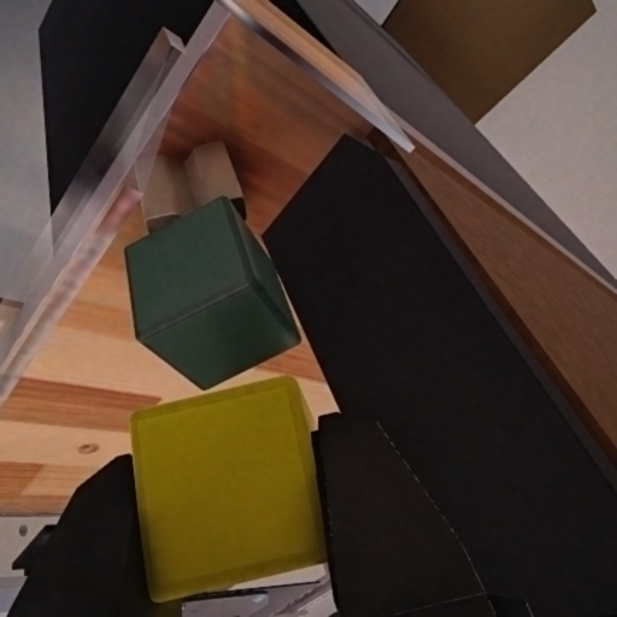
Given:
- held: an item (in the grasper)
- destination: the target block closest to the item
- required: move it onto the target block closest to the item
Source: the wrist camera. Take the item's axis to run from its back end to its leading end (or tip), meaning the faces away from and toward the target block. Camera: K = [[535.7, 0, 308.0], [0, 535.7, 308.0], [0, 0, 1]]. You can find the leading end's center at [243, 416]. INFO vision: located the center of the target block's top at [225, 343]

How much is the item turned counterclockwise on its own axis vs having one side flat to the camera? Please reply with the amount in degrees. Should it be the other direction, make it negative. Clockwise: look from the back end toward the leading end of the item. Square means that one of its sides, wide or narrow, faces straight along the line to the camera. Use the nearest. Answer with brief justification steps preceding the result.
Across its leading end, its midline runs from [179, 431] to [307, 401]
Square to the camera, that would run from [177, 430] to [307, 403]
So it's rolled about 9° counterclockwise
So: 9
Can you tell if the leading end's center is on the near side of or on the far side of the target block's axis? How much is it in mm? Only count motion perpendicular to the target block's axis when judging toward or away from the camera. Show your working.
Leading end at [243, 416], target block at [225, 343]
Gap along the axis ≈ 17.3 mm
Pushed straight on, it lands at [226, 353]
Its miss has a component of 10.3 px to the far side
Scale that way ≈ 2.53 px/mm
Offset = 10.3 / 2.53 = 4.1 mm
So: 4.1 mm to the far side
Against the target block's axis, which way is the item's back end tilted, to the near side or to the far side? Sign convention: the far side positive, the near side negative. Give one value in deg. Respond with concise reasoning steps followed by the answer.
If it were straight, the item would be seen about 61° from end-on
It's seen about 80° from end-on
Its back end leans 80 - 61 = 19° to the far side, so its leading end points to the near side
So: 19
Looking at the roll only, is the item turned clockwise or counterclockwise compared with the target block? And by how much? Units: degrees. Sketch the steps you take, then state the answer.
Across its leading end, its midline runs from [179, 431] to [307, 401]
Matched to the target block, that would run from [184, 432] to [305, 399]
So it's rolled about 12° clockwise
So: 12° clockwise
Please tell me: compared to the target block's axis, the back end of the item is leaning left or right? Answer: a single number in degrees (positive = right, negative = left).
-5
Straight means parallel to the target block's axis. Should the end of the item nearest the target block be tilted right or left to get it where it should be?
left
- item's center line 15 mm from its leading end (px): [256, 488]
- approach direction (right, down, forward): [-0.30, -0.74, 0.60]
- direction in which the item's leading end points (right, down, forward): [-0.22, -0.91, 0.34]
